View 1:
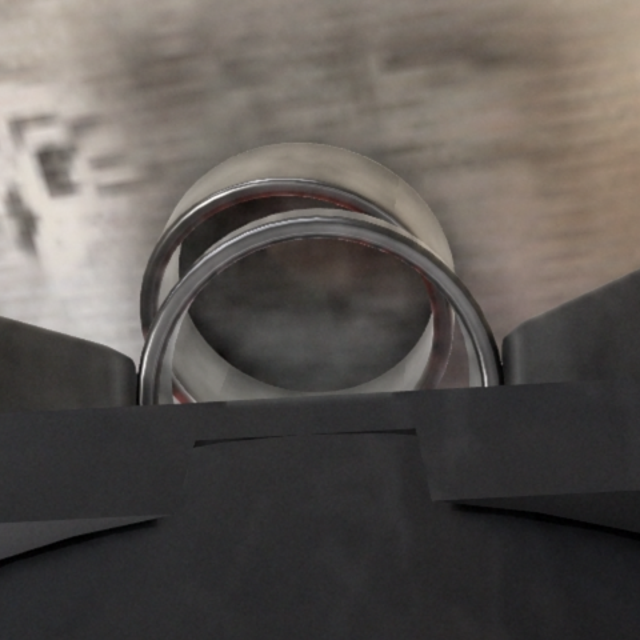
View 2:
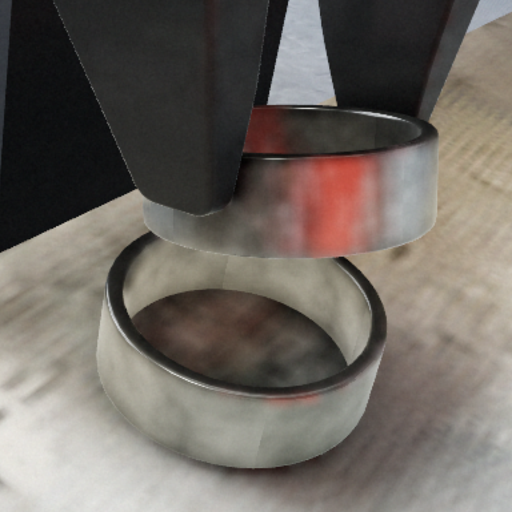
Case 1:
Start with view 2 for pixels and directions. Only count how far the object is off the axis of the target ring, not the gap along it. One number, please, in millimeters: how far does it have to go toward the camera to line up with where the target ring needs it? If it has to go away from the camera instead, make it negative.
+3.6 mm
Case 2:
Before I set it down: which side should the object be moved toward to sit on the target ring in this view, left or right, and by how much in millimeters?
Left, 2.8 millimeters
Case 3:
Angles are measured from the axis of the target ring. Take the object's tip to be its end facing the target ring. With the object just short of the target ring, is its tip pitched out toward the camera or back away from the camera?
Out toward the camera
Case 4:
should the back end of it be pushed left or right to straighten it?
right
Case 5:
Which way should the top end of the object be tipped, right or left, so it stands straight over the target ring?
It should be tipped right.
